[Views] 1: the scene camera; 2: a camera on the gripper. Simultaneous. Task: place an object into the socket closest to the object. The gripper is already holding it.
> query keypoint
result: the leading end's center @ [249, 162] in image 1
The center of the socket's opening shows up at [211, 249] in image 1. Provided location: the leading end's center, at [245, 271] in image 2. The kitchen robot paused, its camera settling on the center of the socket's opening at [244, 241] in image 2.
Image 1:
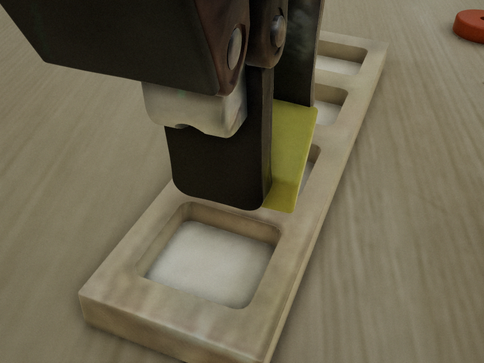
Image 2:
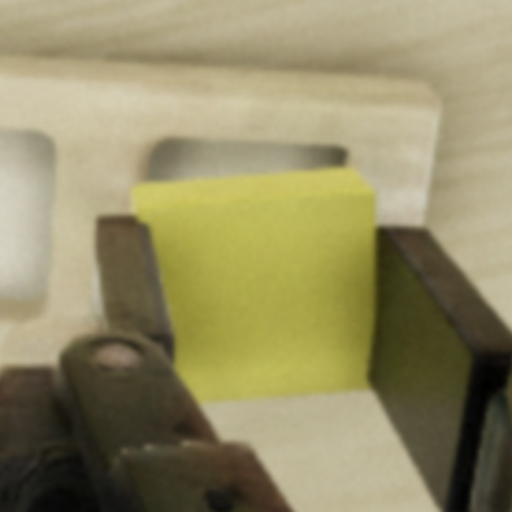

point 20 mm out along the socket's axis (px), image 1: [211, 199]
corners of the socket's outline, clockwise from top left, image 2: [148, 135], [362, 147], [336, 342], [133, 330]
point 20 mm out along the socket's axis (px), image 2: [260, 291]
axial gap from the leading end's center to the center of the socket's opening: 32.5 mm
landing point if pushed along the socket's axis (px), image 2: [221, 191]
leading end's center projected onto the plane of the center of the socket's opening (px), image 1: [243, 246]

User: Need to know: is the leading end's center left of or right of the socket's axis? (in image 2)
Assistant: left

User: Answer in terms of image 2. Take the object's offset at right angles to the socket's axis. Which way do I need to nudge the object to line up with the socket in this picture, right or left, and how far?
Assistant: Right, 1.3 mm

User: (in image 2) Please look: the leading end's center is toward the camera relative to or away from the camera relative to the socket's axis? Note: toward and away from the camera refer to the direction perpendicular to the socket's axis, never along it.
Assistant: toward

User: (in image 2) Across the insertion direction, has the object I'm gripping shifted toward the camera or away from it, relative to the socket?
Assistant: It has shifted toward the camera.

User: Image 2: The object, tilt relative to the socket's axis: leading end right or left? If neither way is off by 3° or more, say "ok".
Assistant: left

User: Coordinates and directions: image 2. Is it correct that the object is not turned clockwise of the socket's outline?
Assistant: Yes

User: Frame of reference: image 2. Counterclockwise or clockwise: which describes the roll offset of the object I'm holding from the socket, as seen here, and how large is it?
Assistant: Counterclockwise, 7°.

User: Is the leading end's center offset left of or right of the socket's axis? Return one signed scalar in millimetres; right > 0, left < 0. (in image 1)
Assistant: +9.9

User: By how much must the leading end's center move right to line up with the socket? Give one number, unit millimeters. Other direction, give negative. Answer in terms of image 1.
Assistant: -9.9
